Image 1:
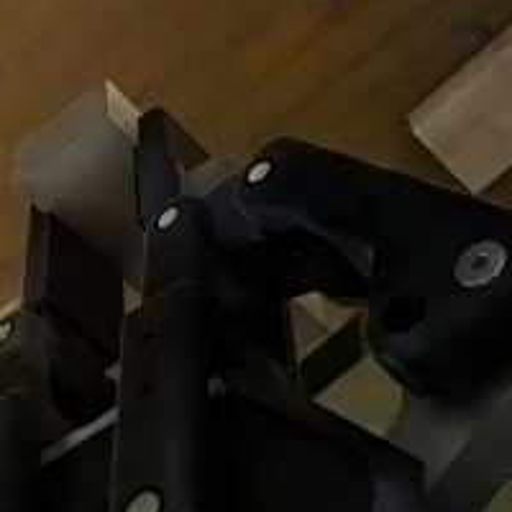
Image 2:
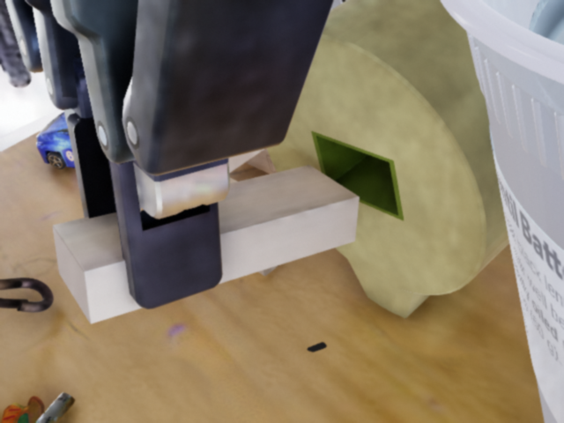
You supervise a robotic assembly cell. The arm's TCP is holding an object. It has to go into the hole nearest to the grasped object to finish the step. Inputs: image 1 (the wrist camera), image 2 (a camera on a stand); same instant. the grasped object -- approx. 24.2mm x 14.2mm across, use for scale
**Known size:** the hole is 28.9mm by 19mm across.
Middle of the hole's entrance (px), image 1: [314, 372]
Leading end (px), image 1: [281, 336]
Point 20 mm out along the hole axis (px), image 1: [253, 317]
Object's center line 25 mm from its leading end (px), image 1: [216, 276]
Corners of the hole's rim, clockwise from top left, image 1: [272, 386], [358, 314], [362, 356], [269, 433]
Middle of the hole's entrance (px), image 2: [356, 174]
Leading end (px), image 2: [331, 201]
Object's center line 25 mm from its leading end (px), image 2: [257, 222]
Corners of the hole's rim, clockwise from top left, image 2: [315, 135], [389, 162], [398, 216], [328, 185]
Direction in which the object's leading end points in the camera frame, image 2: [0.84, -0.23, 0.49]
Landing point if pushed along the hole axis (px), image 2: [357, 181]
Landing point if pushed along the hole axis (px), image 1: [315, 366]
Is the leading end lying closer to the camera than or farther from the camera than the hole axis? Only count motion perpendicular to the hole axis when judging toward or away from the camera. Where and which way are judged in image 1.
Farther
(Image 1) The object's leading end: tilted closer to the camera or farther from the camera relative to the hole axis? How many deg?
20° farther
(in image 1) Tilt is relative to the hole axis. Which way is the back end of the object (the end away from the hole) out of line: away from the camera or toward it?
Toward it
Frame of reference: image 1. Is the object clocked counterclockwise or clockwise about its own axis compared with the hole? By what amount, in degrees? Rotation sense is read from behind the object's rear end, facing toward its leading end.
2° clockwise
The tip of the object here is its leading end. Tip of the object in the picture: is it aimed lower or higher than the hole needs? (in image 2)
lower
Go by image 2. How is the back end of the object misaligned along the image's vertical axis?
Tilted up
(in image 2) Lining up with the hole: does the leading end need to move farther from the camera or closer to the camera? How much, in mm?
1.8 mm closer
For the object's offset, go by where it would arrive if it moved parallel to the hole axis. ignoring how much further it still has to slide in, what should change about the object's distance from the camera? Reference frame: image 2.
make it closer
